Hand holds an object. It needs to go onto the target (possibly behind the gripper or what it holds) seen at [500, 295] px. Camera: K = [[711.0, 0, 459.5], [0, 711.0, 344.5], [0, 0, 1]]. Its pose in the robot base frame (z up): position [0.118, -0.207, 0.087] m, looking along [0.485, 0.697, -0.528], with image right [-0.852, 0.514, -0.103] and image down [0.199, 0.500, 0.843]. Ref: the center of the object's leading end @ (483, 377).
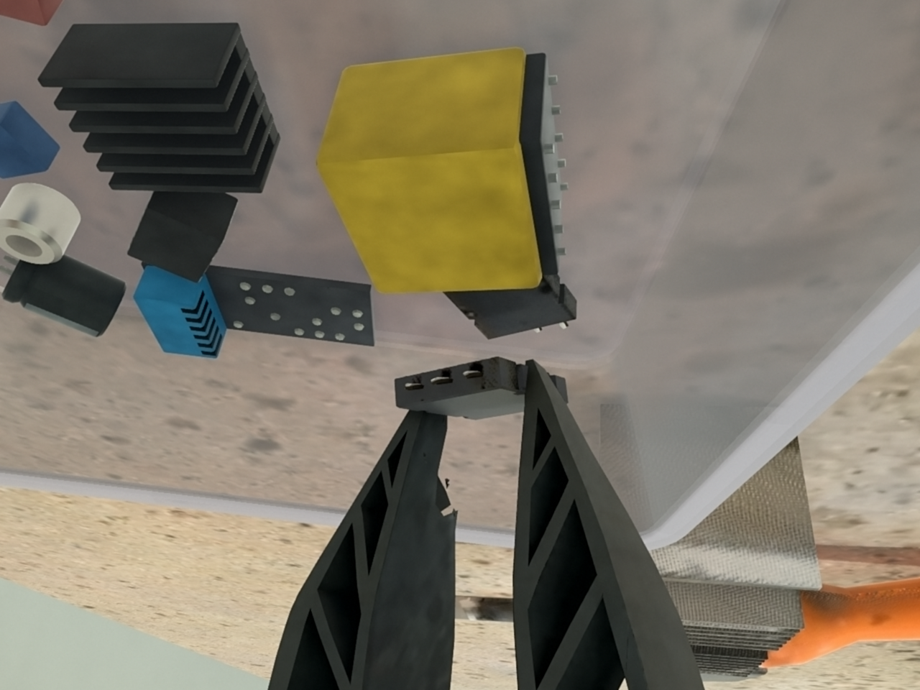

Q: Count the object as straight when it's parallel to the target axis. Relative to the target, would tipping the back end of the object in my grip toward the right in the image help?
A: No
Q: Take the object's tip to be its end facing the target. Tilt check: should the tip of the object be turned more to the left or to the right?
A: right
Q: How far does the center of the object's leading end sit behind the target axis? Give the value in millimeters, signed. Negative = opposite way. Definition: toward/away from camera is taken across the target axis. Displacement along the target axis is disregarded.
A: -1
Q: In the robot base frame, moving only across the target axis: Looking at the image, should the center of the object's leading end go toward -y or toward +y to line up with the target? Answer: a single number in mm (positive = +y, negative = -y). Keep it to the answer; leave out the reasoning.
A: 1
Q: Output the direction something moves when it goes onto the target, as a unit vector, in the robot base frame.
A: [0.00, 0.00, -1.00]
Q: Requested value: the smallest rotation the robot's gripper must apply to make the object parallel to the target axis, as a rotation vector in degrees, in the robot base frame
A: [21, 0, 0]
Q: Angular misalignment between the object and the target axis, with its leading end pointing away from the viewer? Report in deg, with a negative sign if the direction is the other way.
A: -17.9
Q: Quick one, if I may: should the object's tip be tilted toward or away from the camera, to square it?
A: Away
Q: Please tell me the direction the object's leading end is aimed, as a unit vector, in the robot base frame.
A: [0.00, -0.36, -0.93]
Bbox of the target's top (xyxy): [418, 239, 577, 341]
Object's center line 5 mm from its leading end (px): (486, 406)
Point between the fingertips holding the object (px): (483, 375)
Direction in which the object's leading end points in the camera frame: [-0.08, -0.97, 0.24]
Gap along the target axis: 18 mm
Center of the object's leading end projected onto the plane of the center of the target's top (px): (492, 292)
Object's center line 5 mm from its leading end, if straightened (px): (481, 403)
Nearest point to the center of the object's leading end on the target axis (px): (492, 380)
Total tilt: 20.8°
